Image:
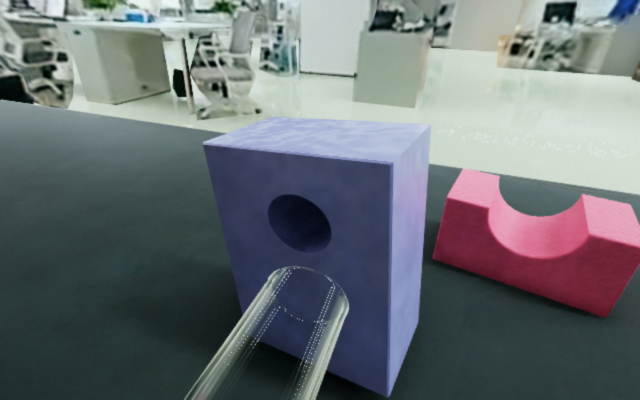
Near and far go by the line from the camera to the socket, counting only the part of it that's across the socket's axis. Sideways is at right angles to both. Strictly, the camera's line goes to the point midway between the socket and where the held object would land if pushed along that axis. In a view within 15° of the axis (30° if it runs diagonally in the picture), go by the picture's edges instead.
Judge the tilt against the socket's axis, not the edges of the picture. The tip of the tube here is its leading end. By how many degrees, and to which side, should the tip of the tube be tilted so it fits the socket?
8.5° to the right
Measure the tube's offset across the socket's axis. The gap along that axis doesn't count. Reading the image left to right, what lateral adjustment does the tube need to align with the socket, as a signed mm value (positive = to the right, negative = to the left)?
-15 mm
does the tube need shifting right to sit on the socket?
no
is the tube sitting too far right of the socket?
yes
